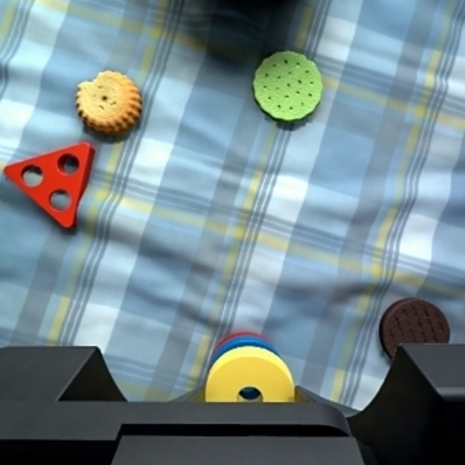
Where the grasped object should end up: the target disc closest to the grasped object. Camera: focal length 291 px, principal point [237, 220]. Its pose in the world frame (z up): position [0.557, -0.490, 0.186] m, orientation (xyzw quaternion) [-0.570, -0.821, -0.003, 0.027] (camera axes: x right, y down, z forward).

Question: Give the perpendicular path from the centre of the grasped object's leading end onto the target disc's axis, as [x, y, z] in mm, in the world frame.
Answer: [4.1, 1.6, 0.0]

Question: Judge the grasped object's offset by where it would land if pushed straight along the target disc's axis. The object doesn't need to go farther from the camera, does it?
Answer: Yes, it does.

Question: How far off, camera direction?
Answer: 4 mm too close to the camera.

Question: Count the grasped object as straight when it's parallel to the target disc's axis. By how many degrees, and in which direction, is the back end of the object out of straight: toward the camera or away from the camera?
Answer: 5.0°, away from the camera

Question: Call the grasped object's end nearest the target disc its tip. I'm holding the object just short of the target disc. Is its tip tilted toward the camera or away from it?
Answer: Toward the camera.

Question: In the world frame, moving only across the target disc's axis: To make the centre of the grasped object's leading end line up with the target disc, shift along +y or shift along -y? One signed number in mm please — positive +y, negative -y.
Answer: +2

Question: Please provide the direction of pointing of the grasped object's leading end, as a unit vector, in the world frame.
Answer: [-0.12, 0.04, -0.99]
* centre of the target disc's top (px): [247, 380]
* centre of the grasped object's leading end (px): [249, 388]
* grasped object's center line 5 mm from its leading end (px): [249, 394]
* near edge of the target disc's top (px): [241, 340]
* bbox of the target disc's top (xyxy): [207, 340, 286, 420]
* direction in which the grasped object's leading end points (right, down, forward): [0.03, -0.08, 1.00]
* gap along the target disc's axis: 16 mm
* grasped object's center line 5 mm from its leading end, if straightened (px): [250, 393]
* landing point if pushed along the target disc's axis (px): [247, 372]
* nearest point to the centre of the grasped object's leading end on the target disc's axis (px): [249, 396]
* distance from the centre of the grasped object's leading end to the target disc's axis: 4 mm
